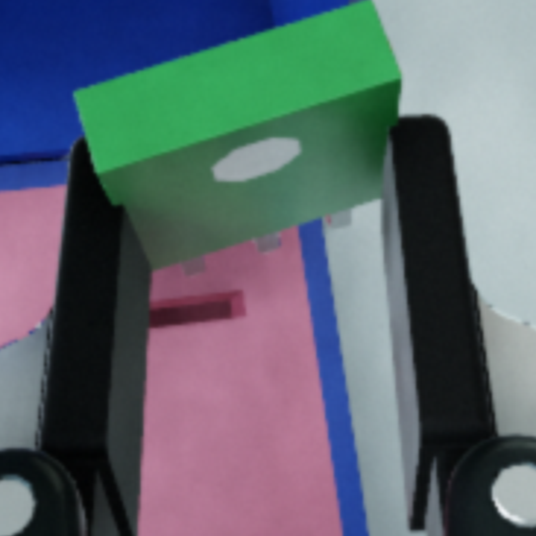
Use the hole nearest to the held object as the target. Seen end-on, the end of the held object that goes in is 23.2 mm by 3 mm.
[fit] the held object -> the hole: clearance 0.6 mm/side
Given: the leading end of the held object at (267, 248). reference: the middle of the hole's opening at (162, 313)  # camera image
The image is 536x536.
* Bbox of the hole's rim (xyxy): [78, 291, 244, 336]
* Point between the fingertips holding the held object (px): (261, 172)
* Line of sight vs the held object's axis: 17°
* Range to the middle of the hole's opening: 18.4 cm
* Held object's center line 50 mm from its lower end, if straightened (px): (360, 169)
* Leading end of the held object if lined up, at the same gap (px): (176, 298)
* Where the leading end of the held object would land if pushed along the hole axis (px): (245, 268)
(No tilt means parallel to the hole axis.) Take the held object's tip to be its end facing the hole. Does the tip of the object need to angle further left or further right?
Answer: Further left
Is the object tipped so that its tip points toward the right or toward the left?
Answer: Its tip points toward the right.
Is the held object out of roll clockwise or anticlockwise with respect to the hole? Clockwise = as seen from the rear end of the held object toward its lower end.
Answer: Anticlockwise
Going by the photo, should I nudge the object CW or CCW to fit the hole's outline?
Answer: Nudge it 9° CW.
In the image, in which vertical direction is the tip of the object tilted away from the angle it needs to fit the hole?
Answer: Down
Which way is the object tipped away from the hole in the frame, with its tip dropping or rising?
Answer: dropping
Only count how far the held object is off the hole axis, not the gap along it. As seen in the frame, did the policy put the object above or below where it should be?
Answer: Above
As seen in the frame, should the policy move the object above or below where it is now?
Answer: Below
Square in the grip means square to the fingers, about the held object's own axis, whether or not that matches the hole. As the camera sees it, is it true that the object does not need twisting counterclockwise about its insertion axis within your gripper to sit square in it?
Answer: Yes
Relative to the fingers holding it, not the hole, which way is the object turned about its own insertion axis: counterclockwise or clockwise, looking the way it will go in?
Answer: Counterclockwise
